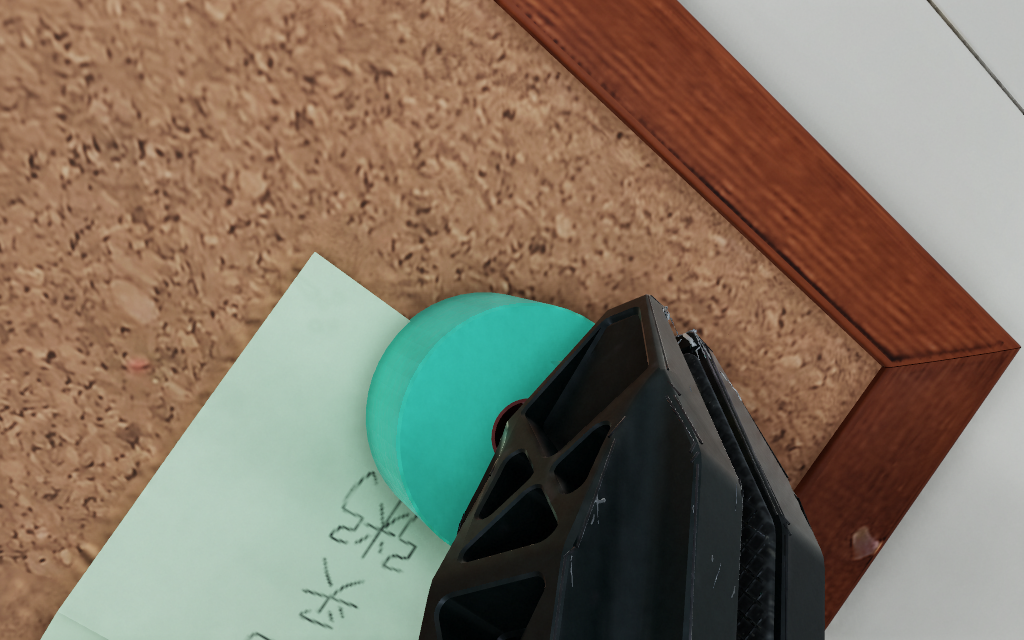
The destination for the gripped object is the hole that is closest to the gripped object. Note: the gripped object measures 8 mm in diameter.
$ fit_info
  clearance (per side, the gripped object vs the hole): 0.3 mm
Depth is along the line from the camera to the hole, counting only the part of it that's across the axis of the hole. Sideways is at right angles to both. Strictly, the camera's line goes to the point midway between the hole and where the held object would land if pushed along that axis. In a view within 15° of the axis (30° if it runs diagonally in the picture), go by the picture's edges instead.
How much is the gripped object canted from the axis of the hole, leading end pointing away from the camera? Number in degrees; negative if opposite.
-10
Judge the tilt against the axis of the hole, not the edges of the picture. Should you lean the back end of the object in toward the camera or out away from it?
toward
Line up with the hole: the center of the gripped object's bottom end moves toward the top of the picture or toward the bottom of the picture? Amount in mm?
Down, 9.7 mm
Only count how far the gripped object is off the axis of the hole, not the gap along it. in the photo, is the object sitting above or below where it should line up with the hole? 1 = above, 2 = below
1
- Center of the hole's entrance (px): (526, 435)
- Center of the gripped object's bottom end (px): (550, 361)
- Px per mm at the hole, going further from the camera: 7.2
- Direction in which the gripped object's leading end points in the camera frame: [-0.48, -0.15, 0.86]
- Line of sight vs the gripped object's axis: 33 degrees
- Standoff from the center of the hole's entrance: 3.4 mm
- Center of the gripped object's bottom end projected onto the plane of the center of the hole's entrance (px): (541, 358)
